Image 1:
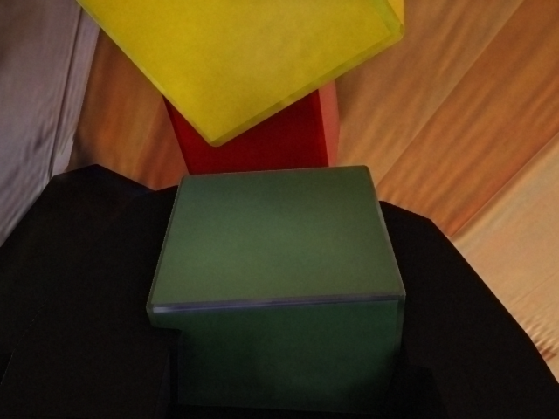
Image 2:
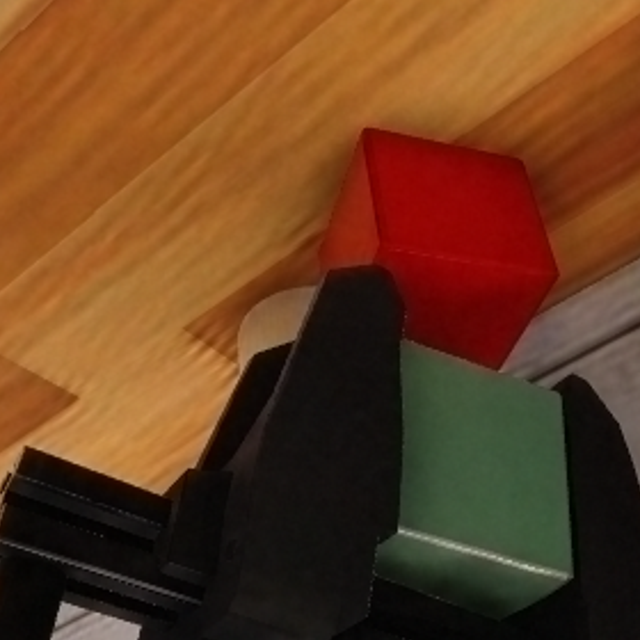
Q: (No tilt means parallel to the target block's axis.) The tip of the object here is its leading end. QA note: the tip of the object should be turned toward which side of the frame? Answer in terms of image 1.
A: Right

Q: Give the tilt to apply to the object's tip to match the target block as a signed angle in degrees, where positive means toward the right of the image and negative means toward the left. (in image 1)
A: +7°

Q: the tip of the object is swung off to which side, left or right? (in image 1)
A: left

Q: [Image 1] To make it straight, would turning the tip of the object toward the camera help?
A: Yes

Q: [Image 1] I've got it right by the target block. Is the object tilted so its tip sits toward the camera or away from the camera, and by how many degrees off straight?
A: Tip away from the camera, 7°

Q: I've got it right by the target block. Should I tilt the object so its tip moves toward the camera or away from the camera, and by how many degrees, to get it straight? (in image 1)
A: Tip toward the camera, 7°

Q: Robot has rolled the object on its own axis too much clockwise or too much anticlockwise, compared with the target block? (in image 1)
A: clockwise

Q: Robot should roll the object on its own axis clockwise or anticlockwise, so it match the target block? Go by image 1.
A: anticlockwise

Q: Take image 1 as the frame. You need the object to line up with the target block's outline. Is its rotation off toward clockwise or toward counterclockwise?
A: It's off toward clockwise.

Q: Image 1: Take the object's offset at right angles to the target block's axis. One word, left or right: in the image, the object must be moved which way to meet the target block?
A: left

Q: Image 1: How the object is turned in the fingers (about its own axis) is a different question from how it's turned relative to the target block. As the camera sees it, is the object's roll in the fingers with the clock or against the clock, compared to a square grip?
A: against the clock

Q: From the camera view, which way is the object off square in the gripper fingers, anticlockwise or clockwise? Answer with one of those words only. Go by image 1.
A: anticlockwise
